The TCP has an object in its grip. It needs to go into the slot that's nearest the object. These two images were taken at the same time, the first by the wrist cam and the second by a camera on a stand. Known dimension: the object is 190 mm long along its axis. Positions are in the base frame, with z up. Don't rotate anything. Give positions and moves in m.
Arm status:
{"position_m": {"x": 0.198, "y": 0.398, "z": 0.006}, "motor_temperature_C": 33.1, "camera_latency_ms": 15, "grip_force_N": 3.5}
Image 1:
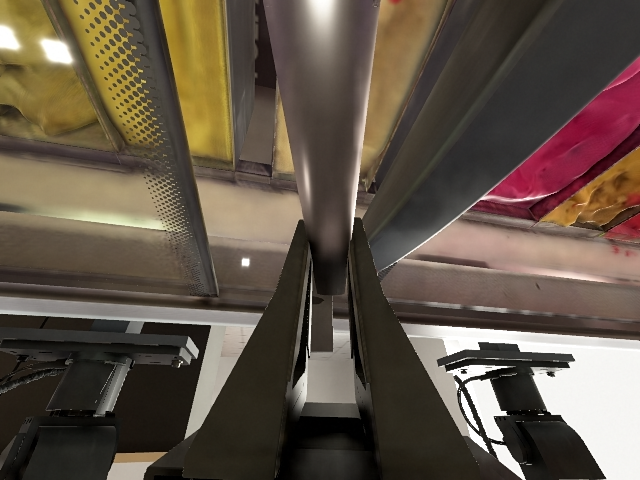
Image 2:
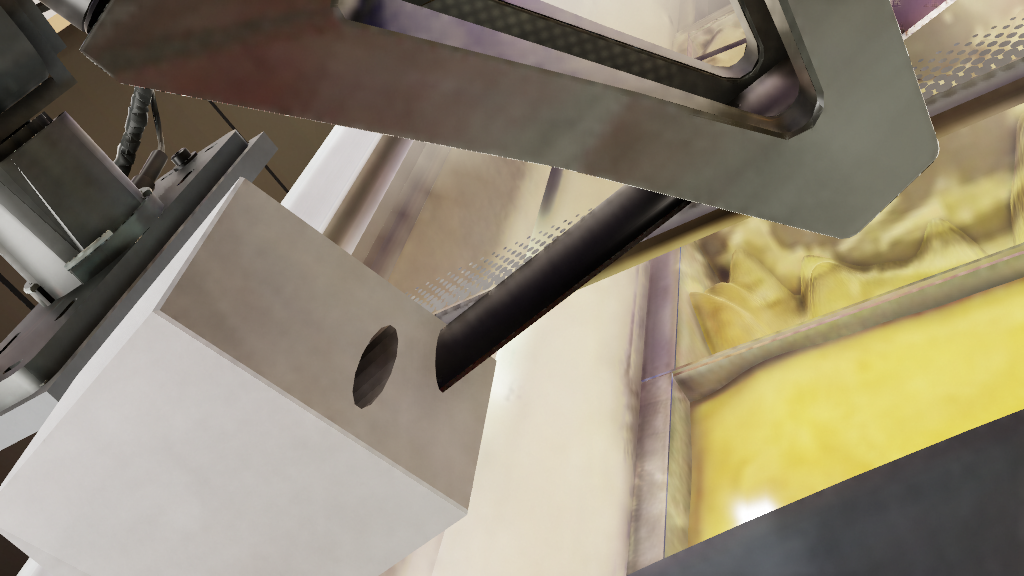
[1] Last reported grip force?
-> 3.5 N
